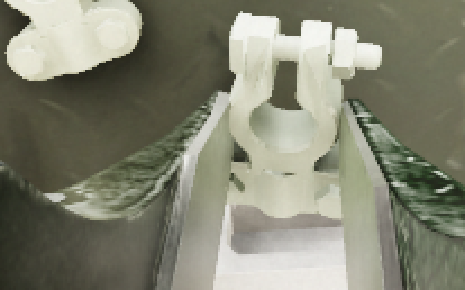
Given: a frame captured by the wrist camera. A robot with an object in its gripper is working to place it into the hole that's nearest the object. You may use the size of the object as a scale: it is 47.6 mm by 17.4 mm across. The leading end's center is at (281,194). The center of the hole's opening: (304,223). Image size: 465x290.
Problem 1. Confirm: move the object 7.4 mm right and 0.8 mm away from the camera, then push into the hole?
Not yet. Roll the object 12° counterclockwise, as seen from its tail end. Then make that move, and slide it straight in.
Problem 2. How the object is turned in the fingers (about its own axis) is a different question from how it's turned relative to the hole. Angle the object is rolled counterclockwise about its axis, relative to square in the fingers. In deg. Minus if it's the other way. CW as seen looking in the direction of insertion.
-6
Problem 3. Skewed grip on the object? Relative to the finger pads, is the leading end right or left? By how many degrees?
0°
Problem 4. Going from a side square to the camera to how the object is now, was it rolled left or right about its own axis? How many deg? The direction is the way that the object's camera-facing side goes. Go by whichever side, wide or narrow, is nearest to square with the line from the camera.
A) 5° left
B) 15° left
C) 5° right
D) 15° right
A
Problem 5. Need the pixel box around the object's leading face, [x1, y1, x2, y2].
[212, 165, 347, 219]
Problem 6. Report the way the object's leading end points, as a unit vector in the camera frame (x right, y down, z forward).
[-0.03, 0.79, 0.62]
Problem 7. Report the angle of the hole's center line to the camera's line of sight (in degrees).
33°
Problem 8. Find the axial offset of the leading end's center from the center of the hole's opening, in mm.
15.5 mm
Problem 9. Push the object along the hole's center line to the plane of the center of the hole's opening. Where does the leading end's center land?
(280,224)
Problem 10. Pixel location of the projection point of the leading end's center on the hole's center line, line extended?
(306,193)
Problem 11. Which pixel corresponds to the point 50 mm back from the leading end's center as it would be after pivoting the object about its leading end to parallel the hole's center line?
(283,68)
